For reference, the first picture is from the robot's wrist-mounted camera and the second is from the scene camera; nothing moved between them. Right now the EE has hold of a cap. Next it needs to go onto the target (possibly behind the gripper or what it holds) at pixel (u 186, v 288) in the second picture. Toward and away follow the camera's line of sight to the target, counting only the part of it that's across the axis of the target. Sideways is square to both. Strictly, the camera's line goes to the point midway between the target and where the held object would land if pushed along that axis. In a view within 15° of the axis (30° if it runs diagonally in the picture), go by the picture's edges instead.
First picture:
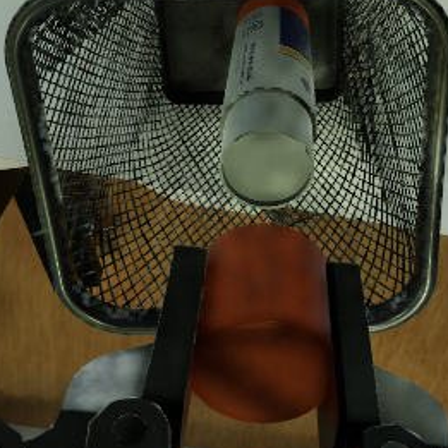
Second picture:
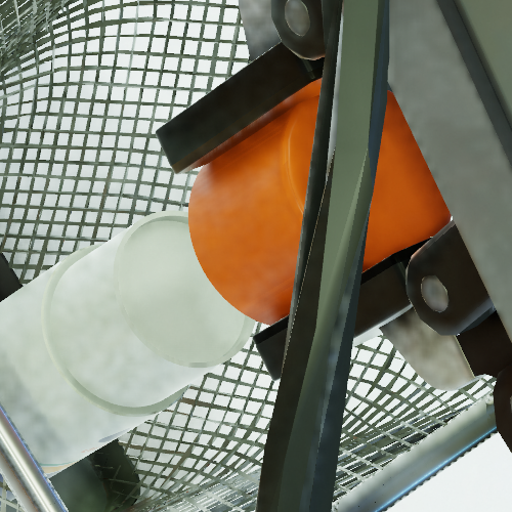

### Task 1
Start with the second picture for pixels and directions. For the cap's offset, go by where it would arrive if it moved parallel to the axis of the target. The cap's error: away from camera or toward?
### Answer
Toward the camera.
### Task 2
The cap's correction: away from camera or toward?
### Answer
Away from the camera.
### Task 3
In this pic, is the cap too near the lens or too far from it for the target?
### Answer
Too near
